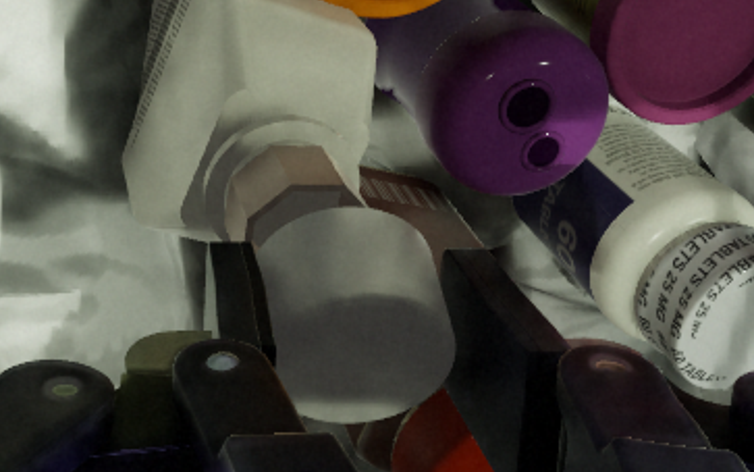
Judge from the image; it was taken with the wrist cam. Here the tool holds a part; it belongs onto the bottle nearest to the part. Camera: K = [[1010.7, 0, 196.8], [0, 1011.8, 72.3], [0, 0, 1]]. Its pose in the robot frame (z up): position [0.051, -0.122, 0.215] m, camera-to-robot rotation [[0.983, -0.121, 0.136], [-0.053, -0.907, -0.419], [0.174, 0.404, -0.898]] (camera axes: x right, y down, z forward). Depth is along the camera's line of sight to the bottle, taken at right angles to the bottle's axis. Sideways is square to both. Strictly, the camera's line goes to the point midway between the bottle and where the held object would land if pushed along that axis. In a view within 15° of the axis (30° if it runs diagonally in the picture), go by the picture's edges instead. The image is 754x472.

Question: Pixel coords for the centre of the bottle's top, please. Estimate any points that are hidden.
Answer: [308, 243]
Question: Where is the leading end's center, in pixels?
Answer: [341, 276]
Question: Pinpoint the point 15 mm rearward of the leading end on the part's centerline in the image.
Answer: [355, 347]
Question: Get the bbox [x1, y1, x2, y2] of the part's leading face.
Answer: [249, 207, 433, 338]
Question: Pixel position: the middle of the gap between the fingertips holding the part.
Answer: [339, 298]
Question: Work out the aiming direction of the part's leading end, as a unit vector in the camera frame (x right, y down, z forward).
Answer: [-0.02, -0.56, 0.83]
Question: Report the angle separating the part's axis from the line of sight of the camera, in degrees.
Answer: 46.1°
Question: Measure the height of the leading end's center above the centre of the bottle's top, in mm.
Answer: 10.9 mm
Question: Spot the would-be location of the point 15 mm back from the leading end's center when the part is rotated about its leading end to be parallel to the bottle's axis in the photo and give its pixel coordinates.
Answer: [371, 334]
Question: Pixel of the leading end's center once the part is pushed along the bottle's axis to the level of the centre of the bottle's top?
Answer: [322, 239]
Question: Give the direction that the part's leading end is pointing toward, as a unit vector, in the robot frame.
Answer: [0.16, 0.16, -0.97]
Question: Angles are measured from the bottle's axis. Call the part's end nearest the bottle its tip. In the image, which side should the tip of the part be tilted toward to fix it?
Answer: Left
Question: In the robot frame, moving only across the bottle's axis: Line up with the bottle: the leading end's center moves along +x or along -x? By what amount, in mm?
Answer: -x, 2.5 mm
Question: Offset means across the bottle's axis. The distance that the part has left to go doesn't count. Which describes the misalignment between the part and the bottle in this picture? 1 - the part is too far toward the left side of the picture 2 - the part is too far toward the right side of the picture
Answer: 2
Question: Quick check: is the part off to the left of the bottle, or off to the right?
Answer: It's off to the right.
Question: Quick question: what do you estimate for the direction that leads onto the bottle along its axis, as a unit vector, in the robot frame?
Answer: [0.00, 0.00, -1.00]
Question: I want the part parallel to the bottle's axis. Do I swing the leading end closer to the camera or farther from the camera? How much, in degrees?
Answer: farther, 5.2°
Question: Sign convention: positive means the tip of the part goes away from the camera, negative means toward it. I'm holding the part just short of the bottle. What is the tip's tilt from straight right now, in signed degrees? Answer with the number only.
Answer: -5.2
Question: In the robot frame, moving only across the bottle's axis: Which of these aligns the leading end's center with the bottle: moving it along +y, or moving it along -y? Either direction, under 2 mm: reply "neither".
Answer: neither
